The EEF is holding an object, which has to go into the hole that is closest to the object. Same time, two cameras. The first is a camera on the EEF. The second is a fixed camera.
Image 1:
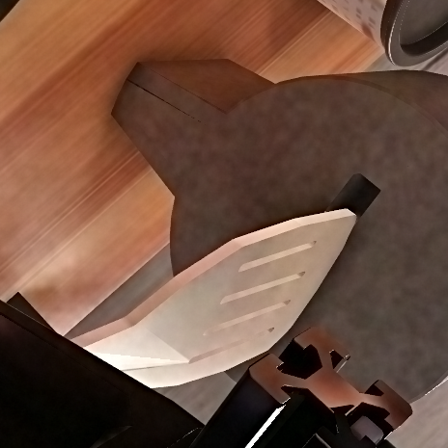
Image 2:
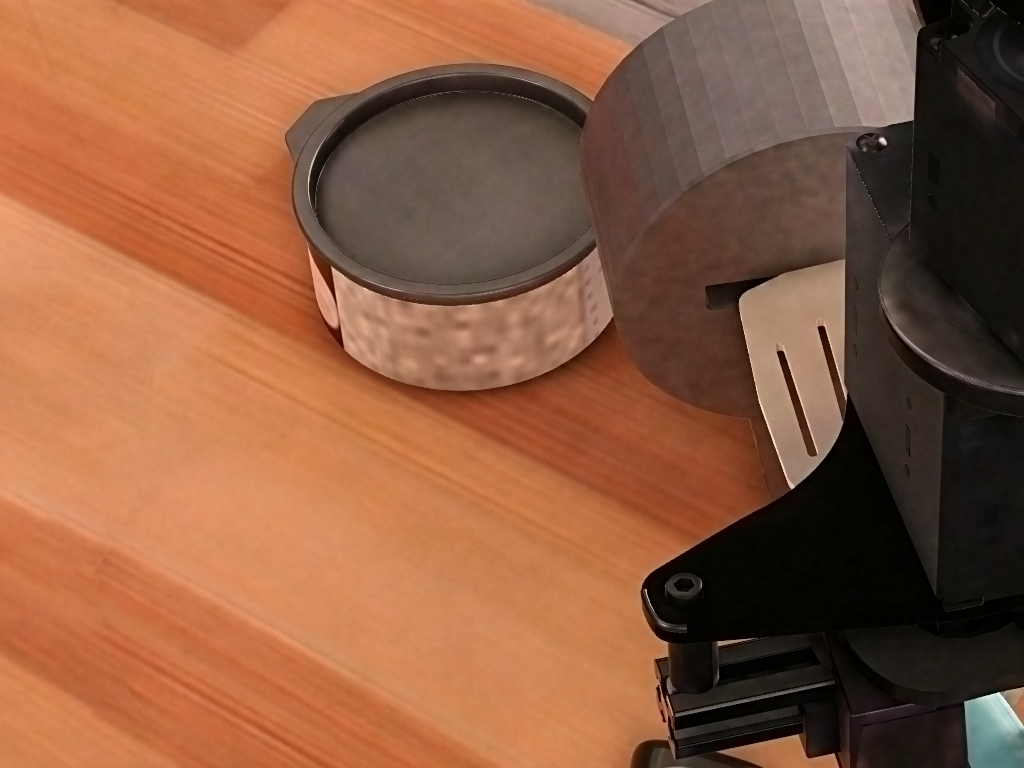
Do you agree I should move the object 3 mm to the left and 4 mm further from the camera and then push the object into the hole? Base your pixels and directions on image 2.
No. Twist the object 6° clockwise, as seen from its back end. Then make that move, and slide it straight in.
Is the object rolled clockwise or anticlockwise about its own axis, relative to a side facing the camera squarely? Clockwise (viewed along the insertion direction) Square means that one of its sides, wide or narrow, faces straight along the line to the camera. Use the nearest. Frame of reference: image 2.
Clockwise
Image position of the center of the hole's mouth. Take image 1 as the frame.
(310, 256)
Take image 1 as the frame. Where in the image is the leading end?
(318, 278)
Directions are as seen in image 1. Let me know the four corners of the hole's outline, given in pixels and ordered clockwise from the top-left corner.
(355, 169), (381, 190), (270, 333), (249, 313)
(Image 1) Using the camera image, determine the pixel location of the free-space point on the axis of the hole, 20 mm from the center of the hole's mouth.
(260, 273)
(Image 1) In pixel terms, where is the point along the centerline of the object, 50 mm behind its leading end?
(170, 327)
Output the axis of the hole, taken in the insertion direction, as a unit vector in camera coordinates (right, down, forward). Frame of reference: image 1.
[0.68, -0.25, 0.69]
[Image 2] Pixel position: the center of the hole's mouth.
(816, 283)
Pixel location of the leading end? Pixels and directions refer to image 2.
(830, 265)
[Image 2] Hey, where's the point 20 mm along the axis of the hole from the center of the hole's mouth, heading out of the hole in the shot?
(842, 366)
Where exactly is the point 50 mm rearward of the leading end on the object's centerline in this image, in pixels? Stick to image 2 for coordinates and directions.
(899, 490)
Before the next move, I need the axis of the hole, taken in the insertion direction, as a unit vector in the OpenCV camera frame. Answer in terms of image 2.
[-0.14, -0.73, 0.67]
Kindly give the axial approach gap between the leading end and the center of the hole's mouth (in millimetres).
0 mm
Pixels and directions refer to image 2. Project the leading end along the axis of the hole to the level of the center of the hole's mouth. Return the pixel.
(829, 263)
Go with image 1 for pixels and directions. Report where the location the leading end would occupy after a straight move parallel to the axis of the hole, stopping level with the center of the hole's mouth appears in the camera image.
(319, 277)
